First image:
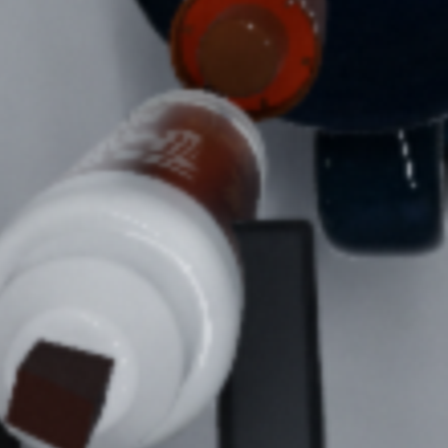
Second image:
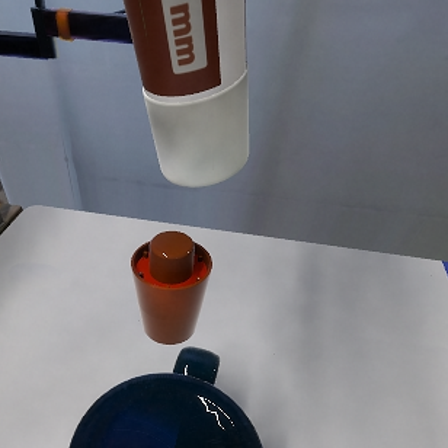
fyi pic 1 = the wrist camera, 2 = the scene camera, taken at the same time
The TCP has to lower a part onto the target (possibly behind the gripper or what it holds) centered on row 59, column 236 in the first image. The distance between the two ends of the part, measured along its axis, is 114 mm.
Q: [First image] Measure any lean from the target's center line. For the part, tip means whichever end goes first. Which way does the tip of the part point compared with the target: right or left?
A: Left
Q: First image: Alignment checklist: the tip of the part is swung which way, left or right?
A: left
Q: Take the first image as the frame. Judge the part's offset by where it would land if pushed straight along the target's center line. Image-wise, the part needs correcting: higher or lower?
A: Higher
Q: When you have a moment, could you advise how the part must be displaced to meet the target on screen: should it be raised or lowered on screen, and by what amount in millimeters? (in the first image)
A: Raised, 8.9 mm
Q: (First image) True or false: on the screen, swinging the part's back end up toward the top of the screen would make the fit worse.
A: True
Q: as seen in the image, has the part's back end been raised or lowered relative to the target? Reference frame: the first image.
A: it's been raised.
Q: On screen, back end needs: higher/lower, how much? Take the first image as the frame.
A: Lower, 12°
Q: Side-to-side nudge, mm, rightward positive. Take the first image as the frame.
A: 2.7 mm
